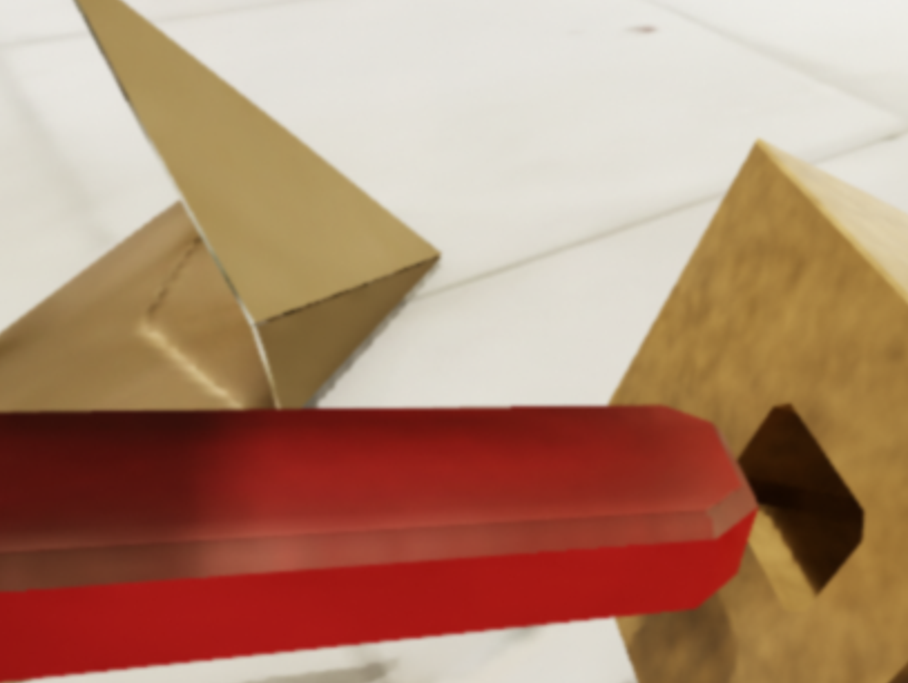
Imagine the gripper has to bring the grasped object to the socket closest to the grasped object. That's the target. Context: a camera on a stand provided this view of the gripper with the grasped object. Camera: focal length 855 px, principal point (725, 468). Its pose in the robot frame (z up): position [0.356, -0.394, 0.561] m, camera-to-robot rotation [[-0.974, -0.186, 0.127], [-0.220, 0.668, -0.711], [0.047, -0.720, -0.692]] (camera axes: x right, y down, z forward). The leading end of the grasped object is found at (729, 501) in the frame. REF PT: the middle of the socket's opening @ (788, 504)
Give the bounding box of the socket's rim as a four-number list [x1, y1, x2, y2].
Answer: [718, 392, 874, 625]
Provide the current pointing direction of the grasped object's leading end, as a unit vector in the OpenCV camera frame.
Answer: [0.93, -0.03, 0.37]
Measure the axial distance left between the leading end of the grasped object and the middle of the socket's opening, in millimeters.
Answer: 5.8
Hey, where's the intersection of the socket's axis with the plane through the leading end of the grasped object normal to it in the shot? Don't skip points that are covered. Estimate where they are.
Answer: (747, 496)
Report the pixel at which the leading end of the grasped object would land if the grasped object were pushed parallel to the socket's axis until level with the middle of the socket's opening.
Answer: (769, 508)
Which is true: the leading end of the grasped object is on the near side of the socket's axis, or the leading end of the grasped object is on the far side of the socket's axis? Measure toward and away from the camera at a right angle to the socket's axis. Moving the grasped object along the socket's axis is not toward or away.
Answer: far side
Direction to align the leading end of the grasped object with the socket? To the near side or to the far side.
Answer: near side
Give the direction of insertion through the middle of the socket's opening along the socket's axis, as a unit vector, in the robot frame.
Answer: [-0.72, -0.49, -0.49]
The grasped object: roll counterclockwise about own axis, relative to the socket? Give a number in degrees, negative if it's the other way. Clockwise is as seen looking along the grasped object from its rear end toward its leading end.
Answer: +1
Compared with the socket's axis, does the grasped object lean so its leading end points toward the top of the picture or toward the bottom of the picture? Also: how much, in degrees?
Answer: 12° up
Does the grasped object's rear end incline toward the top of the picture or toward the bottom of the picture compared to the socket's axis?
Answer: down
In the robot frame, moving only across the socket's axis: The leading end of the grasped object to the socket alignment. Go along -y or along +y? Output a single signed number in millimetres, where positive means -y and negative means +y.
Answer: -0.9
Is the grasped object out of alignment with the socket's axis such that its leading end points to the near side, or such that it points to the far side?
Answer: near side
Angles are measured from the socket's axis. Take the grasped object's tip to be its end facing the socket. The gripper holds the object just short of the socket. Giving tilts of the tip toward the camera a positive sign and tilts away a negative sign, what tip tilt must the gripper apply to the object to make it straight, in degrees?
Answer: -15°
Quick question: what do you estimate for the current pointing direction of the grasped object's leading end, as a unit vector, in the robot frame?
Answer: [-0.85, -0.49, -0.19]
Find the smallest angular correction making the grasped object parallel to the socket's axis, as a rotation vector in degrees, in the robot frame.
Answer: [9, -16, 4]
